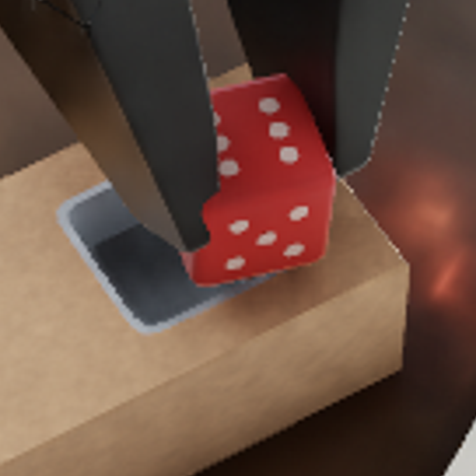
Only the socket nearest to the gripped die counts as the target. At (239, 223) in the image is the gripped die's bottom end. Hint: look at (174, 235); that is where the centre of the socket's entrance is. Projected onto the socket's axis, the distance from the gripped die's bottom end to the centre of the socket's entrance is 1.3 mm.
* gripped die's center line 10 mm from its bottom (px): (246, 162)
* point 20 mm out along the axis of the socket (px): (174, 111)
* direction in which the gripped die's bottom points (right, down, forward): [-0.03, 0.54, 0.84]
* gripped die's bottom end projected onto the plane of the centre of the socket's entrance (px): (239, 231)

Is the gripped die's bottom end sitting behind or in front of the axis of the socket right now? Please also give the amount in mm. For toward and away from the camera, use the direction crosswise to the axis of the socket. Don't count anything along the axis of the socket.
behind, 1 mm

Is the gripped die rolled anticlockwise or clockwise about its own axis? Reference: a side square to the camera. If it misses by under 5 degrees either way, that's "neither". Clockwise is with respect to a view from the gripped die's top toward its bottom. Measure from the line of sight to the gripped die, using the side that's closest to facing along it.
anticlockwise

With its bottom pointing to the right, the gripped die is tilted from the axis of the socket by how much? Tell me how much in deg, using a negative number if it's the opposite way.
-3

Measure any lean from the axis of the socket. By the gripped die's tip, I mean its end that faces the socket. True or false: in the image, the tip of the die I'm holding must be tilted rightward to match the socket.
True

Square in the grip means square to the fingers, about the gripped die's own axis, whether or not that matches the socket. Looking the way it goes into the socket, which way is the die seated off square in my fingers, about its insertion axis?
Clockwise

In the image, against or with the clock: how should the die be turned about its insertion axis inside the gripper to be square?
against the clock

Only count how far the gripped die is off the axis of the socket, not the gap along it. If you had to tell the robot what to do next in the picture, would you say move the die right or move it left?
I'd say move it left.

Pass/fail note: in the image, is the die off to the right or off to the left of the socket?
Off to the right

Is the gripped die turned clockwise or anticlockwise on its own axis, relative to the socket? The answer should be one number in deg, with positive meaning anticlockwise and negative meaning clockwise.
-13
